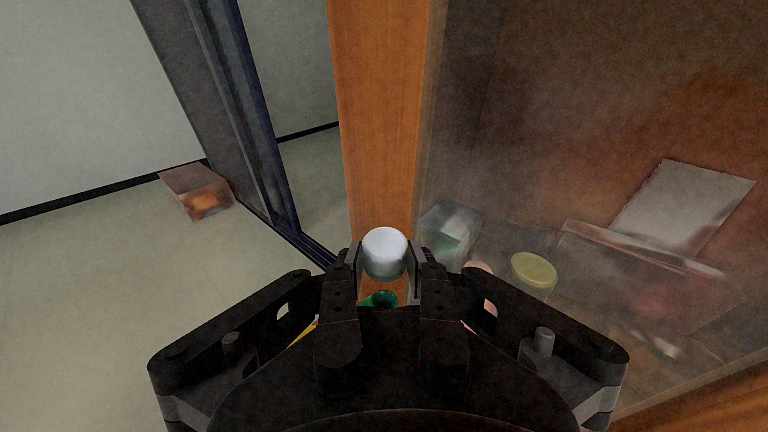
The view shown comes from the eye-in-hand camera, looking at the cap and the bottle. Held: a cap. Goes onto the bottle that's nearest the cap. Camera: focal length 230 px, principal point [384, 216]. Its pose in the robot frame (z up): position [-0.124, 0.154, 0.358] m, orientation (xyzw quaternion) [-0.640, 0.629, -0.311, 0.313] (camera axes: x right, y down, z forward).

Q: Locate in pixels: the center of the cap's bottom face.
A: [384, 263]

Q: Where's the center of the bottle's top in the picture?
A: [383, 301]

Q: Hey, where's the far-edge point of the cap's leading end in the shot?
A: [384, 246]

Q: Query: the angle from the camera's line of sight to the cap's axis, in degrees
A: 35

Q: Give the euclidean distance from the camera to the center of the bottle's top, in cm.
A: 19.3 cm

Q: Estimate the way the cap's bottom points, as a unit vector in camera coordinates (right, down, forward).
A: [0.00, 0.72, 0.69]

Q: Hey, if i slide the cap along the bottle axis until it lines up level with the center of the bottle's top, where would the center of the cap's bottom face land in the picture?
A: [384, 292]

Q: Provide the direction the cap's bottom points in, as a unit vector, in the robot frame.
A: [0.11, 0.00, -0.99]

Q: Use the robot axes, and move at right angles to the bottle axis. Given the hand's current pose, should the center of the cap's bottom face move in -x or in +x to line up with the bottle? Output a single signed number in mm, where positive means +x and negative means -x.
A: -8

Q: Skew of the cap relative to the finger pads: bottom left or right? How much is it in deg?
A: 0 degrees

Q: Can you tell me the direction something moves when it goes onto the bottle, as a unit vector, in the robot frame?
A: [0.00, 0.00, -1.00]

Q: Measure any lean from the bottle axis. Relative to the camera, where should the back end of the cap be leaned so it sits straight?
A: Away from the camera

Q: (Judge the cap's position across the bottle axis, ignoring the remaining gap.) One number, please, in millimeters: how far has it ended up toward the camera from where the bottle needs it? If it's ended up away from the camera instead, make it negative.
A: -8 mm

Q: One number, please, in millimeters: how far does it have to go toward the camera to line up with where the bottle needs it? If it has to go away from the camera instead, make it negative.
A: +8 mm
